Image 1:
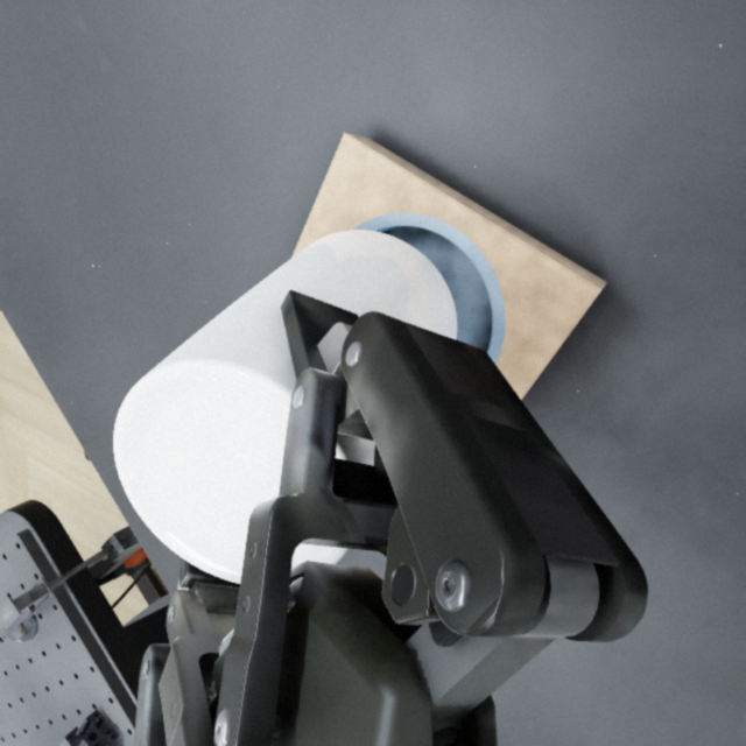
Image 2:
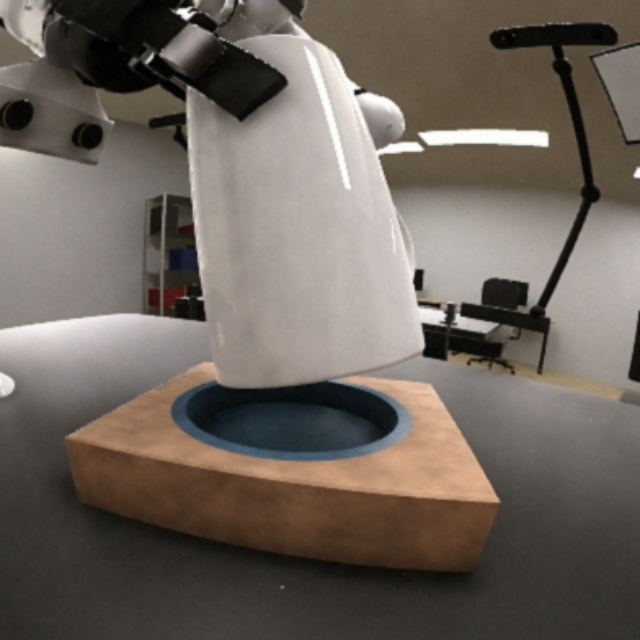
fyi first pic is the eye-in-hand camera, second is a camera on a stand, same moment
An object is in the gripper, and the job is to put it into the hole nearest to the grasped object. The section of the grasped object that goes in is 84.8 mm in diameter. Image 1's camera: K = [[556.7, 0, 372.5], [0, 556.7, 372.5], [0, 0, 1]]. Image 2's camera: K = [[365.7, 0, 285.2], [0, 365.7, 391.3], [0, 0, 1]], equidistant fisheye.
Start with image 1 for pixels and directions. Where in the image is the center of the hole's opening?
[402, 319]
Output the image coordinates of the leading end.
[364, 323]
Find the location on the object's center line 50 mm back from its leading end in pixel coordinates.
[328, 366]
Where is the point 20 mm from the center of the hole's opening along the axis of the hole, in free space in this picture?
[384, 327]
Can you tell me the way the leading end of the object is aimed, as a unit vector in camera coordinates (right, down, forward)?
[0.26, -0.40, 0.88]
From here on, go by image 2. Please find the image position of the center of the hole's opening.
[292, 404]
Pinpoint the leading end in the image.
[320, 361]
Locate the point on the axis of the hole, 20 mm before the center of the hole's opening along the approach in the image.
[294, 356]
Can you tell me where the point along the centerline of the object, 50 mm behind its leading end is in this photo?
[298, 239]
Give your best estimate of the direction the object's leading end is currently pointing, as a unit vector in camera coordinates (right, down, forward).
[0.18, 0.96, 0.21]
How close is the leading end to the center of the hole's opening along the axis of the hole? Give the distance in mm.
18.1 mm
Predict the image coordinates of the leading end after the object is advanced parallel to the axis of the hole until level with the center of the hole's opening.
[317, 403]
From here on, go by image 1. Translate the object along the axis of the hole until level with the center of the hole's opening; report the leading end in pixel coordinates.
[381, 317]
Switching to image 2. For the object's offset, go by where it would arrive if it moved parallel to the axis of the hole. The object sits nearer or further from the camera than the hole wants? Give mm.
Further, 3.6 mm.
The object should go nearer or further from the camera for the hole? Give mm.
Nearer, 3.6 mm.
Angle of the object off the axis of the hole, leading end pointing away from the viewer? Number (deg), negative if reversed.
-3.7
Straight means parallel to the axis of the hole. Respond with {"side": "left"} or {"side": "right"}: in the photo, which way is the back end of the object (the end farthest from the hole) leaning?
{"side": "left"}
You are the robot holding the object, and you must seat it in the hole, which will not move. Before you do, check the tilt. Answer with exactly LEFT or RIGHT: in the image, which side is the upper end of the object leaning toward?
LEFT
